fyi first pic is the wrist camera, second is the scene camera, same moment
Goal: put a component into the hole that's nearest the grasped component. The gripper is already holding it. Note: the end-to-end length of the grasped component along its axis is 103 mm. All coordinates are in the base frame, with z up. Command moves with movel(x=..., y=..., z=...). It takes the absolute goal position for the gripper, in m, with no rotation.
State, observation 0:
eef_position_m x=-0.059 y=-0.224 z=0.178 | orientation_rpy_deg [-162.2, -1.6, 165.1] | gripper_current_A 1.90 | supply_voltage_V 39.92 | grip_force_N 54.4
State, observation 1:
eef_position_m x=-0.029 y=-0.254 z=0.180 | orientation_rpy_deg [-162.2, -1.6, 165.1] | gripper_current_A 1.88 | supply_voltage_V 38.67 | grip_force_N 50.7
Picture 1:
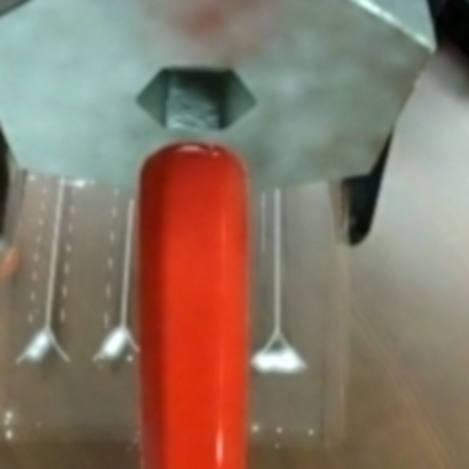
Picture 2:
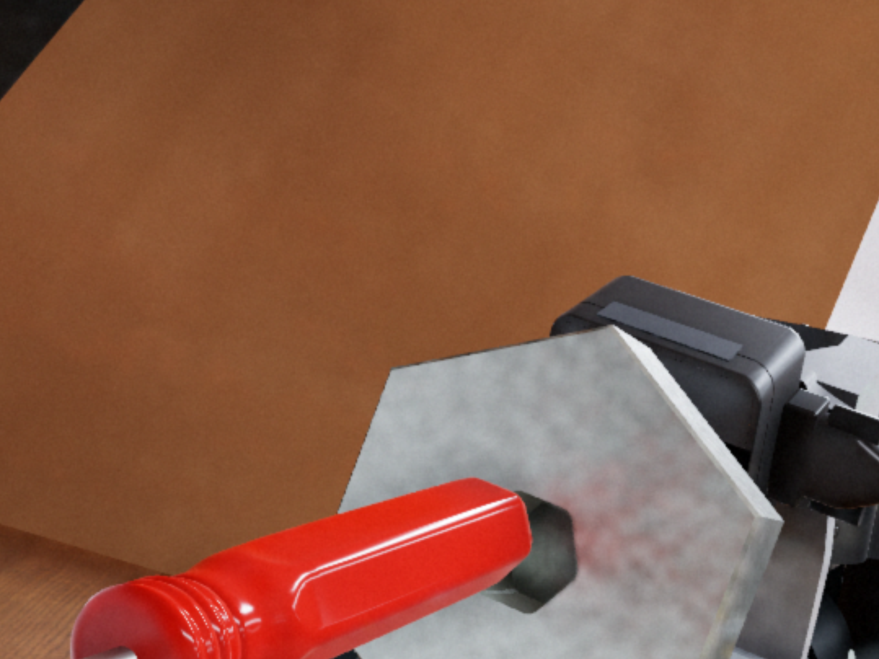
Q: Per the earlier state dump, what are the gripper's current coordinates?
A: x=-0.029 y=-0.254 z=0.180
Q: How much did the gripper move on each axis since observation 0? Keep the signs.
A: x=0.030 y=-0.030 z=0.002
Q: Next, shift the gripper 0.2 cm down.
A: movel(x=-0.029, y=-0.254, z=0.178)
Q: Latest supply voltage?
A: 38.67 V
